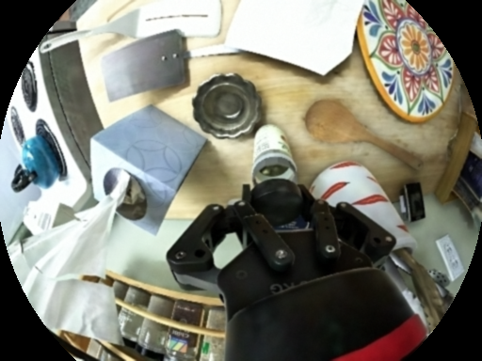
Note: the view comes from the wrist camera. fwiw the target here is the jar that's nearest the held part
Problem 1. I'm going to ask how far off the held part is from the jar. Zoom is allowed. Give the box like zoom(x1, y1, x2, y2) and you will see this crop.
zoom(230, 120, 330, 220)
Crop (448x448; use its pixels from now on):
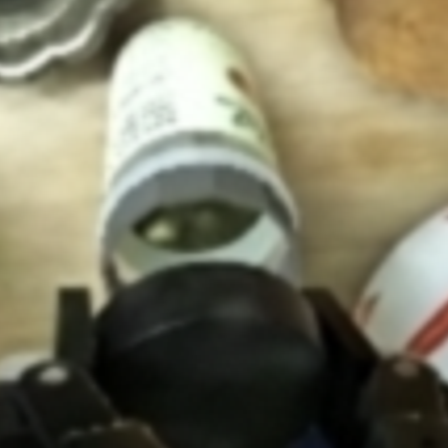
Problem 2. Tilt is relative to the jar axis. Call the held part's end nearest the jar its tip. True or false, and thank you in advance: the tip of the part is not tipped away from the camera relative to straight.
True
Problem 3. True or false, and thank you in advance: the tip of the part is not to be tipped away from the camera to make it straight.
False
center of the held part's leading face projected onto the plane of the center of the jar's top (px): (195, 308)
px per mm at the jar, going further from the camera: 3.6
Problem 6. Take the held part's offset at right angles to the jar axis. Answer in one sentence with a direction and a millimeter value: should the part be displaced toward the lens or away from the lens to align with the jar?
It should be displaced 8.9 mm toward the lens.
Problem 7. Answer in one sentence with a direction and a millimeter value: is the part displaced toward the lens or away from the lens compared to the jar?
It is displaced 8.9 mm away from the lens.
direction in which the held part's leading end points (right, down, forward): [0.01, -0.64, 0.77]
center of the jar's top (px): (202, 277)
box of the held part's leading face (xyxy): [81, 259, 313, 429]
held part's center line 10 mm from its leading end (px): (205, 389)
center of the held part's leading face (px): (199, 353)
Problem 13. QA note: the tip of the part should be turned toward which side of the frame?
Right
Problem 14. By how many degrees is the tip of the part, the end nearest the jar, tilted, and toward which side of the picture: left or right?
4° to the left
